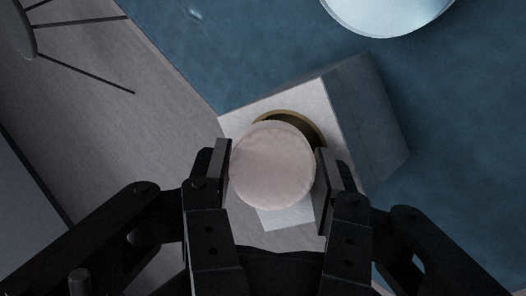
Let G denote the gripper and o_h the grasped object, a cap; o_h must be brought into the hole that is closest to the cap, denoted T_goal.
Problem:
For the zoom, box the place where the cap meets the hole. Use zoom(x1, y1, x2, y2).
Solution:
zoom(170, 70, 330, 230)
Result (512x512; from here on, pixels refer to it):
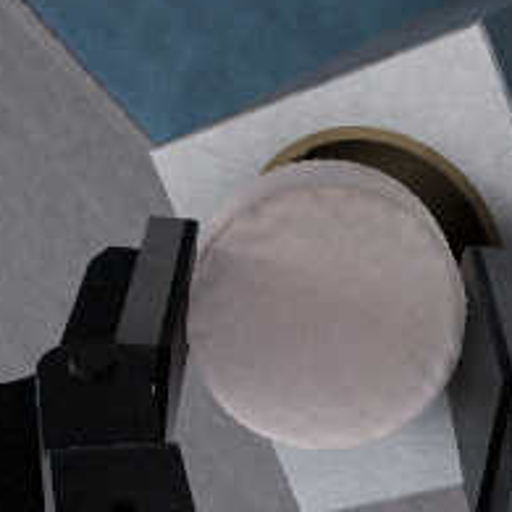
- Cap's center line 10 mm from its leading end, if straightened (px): [297, 308]
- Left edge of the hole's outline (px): [247, 250]
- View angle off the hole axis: 27 degrees
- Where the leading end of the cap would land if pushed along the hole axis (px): [344, 267]
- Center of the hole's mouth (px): [365, 266]
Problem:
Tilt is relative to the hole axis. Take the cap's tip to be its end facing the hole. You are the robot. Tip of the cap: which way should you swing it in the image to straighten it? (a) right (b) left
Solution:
a
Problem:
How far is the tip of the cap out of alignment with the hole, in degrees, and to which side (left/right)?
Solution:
23 degrees, left
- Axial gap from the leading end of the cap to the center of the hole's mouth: 9 mm
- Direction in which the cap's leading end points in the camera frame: [-0.01, -0.27, 0.96]
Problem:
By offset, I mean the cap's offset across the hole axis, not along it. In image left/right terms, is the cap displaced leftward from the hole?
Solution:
Yes
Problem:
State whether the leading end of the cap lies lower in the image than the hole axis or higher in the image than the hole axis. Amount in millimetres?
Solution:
1 mm lower
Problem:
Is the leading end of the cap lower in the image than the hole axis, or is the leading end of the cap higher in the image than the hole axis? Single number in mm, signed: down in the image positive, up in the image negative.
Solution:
1
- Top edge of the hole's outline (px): [367, 139]
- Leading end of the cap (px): [322, 285]
